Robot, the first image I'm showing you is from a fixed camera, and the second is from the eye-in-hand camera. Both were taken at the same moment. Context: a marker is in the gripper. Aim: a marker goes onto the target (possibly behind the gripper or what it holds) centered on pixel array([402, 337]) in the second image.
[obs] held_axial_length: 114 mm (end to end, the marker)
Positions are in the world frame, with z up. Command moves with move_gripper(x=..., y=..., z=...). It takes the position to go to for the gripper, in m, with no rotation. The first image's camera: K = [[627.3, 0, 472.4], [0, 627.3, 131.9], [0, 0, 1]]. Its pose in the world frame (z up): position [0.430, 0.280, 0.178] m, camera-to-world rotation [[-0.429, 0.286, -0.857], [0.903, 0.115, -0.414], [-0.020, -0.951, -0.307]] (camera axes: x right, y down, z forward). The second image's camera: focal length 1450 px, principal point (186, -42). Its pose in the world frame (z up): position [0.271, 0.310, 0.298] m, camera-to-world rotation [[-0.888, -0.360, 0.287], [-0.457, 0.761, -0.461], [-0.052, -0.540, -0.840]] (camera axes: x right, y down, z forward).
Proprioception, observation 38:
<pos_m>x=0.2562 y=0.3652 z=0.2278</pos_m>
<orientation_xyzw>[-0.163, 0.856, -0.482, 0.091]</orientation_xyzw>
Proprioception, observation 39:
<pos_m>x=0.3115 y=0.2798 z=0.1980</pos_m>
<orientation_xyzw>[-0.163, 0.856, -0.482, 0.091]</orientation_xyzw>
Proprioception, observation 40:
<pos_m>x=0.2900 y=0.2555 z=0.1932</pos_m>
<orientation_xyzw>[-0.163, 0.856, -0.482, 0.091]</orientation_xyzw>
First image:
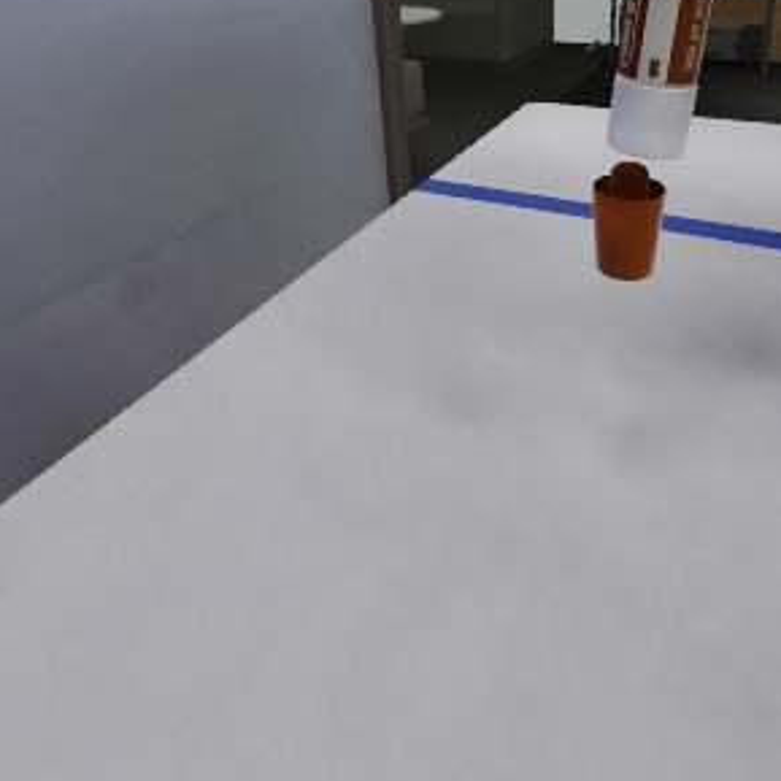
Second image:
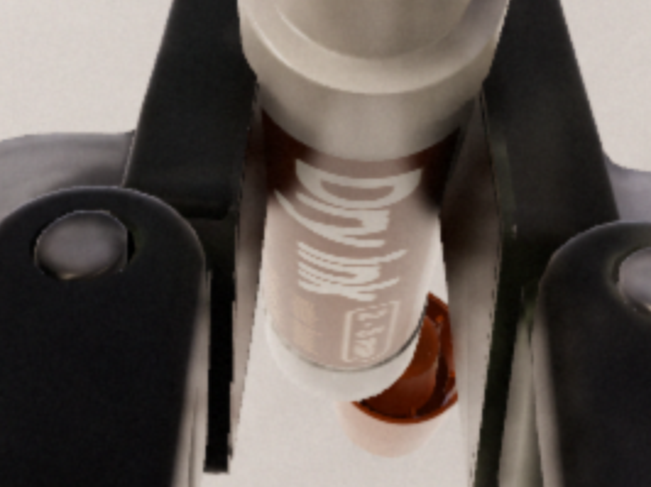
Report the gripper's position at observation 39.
x=0.3115 y=0.2798 z=0.1980
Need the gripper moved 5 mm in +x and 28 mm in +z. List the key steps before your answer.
Now at x=0.2900 y=0.2555 z=0.1932
Move by x=0.0050 y=0.0000 z=0.0280
x: 0.2900 + 0.0050 = 0.2950
y: 0.2555 + 0.0000 = 0.2555
z: 0.1932 + 0.0280 = 0.2212
So: move_gripper(x=0.2950, y=0.2555, z=0.2212)
